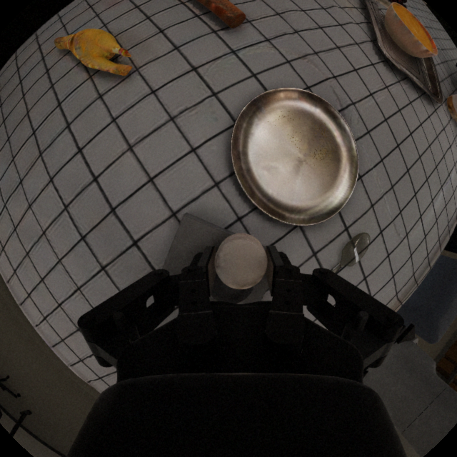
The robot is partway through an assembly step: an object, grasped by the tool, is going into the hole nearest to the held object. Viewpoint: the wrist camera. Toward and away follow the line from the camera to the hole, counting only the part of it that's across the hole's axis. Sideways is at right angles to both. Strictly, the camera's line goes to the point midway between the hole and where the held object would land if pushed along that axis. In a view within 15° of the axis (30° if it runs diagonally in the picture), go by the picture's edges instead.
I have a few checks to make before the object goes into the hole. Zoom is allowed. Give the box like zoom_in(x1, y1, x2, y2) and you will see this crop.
zoom_in(150, 140, 330, 320)
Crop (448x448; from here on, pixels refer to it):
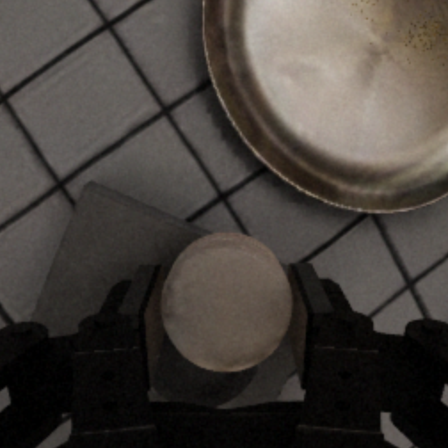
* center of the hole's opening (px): [202, 354]
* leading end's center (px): [226, 293]
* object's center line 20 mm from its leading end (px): [226, 312]
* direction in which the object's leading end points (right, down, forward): [0.06, -0.12, 0.99]
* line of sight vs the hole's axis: 24°
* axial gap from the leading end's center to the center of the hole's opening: 0.0078 m
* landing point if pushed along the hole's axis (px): [222, 286]
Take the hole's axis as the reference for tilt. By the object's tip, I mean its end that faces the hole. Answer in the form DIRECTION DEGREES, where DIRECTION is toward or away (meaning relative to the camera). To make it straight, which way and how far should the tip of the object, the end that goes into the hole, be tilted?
toward 4
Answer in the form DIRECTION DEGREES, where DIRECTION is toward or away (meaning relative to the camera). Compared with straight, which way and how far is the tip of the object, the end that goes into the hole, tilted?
away 4
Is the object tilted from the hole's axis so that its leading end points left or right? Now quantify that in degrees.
right, 8°
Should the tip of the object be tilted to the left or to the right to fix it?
The tip should be tilted to the left.
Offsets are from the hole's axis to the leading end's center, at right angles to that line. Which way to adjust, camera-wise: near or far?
Far.
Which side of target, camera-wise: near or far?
Near.
